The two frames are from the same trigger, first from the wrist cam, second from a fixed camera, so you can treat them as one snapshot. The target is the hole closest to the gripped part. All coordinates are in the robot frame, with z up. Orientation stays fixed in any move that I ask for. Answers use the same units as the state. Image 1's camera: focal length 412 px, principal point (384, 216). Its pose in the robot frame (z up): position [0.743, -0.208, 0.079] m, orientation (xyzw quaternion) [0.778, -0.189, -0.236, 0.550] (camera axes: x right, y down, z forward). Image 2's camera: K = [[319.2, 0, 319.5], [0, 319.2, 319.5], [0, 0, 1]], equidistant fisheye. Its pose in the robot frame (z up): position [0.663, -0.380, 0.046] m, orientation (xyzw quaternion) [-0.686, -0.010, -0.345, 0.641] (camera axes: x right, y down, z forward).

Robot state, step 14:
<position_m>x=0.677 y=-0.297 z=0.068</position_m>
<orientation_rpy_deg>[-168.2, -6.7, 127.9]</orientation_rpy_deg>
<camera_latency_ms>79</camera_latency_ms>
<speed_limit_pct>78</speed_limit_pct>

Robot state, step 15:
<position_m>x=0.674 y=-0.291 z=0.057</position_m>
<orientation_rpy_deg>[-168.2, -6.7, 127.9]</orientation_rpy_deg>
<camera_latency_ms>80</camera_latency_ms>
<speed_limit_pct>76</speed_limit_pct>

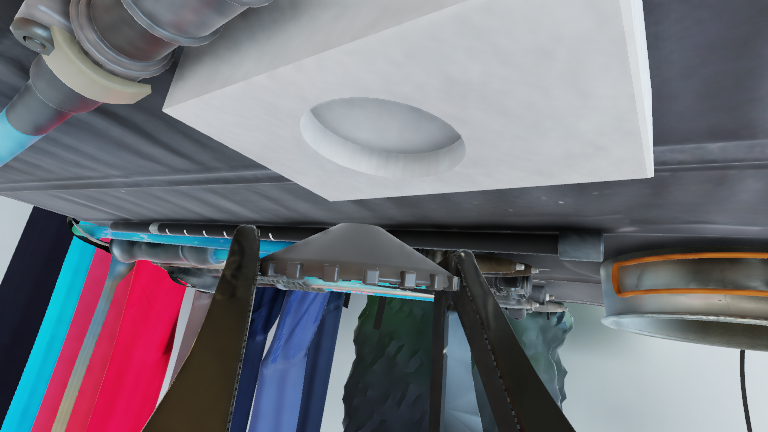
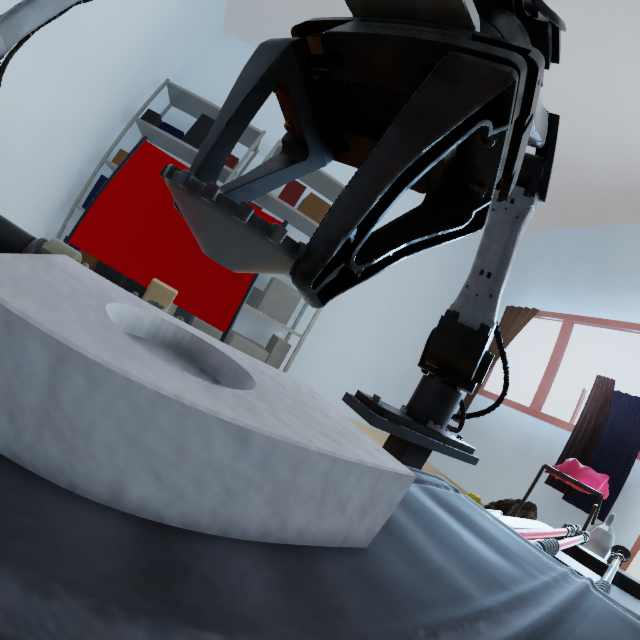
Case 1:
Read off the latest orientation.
[-168.2, -6.7, 127.9]
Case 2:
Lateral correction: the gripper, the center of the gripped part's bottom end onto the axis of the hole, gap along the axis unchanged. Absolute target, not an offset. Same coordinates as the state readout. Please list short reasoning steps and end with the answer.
Now at x=0.674 y=-0.291 z=0.057
Move by x=0.001 y=-0.001 z=0.000
x: 0.674 + 0.001 = 0.675
y: -0.291 - 0.001 = -0.292
z: 0.057 + 0.000 = 0.057
Final answer: x=0.675 y=-0.292 z=0.057
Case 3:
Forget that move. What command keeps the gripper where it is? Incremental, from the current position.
x=0.000 y=0.000 z=0.000
